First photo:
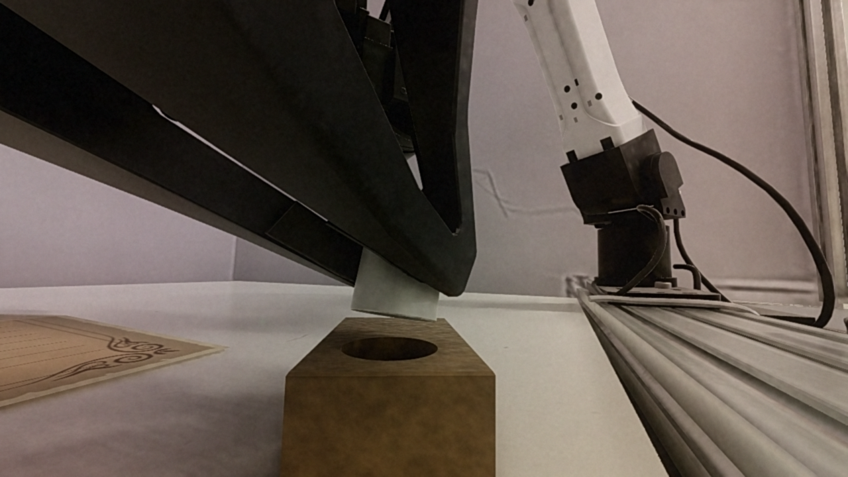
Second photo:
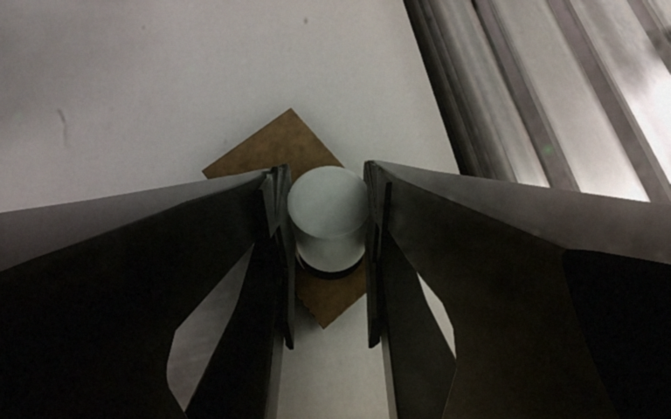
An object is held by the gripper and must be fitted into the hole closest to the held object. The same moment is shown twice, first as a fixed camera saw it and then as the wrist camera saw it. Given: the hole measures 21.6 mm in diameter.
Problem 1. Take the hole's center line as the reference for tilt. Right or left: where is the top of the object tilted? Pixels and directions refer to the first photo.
right

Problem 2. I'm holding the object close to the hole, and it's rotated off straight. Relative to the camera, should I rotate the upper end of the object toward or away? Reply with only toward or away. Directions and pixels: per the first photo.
toward
